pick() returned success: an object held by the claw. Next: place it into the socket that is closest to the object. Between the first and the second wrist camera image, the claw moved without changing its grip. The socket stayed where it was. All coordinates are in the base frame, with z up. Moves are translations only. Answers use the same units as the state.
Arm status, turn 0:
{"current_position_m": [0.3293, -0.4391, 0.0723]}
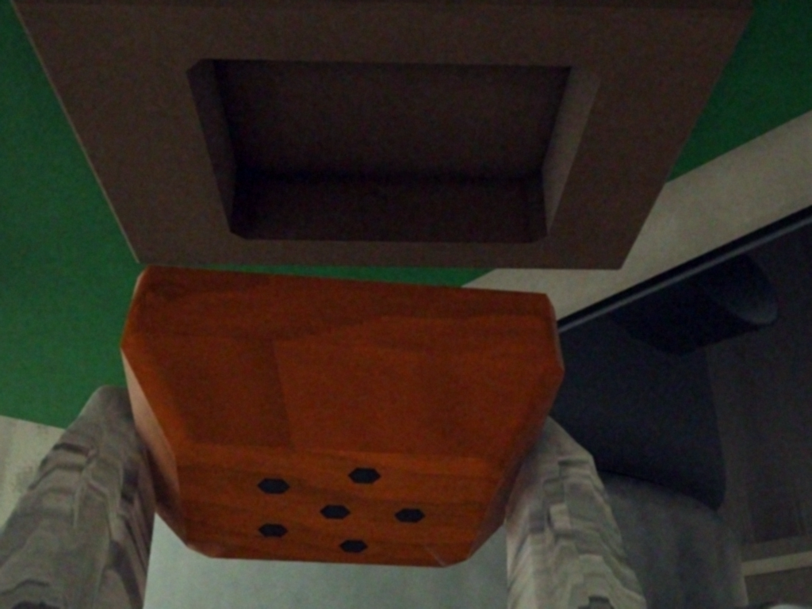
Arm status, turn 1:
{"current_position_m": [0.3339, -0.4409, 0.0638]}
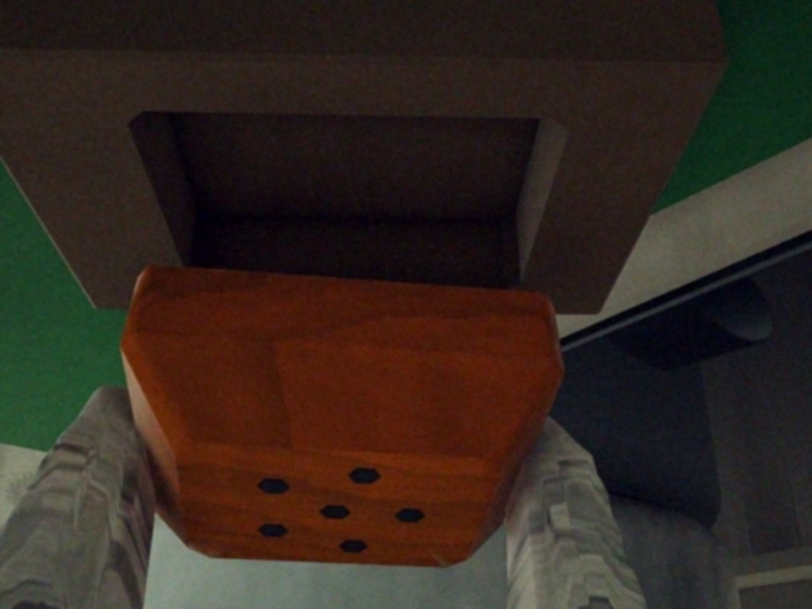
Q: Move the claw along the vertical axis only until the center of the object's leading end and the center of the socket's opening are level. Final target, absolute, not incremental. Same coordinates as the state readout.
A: [0.3339, -0.4409, 0.0484]
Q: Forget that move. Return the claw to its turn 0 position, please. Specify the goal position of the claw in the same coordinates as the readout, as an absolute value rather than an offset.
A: [0.3293, -0.4391, 0.0723]
